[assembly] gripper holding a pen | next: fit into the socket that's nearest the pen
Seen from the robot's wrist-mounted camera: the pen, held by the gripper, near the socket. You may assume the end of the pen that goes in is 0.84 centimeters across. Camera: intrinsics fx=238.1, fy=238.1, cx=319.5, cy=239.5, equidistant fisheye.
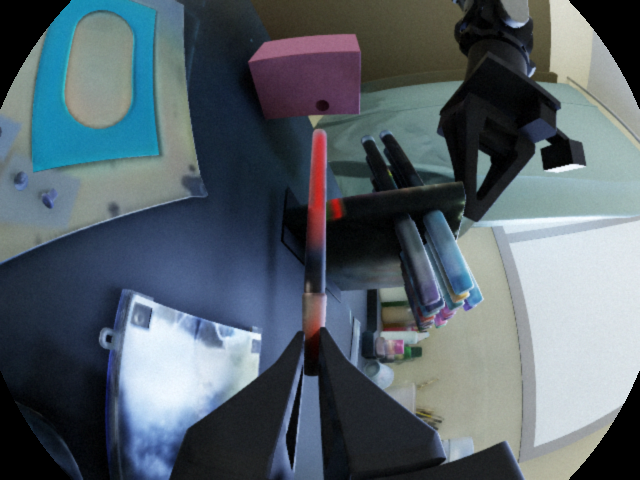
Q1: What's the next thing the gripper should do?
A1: Tilt the pen's rear end 2° left and 14° toward the camera, pivoting on its leading end. Shift the pen 0.18 cm away from the camera. Then guide it straight in.
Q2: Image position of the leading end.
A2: (319, 131)
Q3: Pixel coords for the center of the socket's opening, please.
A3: (322, 105)
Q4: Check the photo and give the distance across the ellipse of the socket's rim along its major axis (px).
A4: 14 px
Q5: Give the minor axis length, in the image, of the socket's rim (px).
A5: 11 px
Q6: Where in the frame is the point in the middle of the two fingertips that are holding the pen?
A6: (312, 338)
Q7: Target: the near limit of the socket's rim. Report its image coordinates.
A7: (322, 99)
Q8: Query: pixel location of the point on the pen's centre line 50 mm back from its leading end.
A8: (316, 212)
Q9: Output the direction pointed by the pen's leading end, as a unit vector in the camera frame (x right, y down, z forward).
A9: [0.03, -0.98, 0.21]
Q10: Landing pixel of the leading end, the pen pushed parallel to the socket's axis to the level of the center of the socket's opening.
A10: (322, 103)
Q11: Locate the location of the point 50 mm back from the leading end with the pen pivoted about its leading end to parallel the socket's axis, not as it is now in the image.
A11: (314, 200)
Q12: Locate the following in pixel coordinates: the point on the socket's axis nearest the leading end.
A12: (320, 133)
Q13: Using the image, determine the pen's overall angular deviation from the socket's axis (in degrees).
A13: 14°
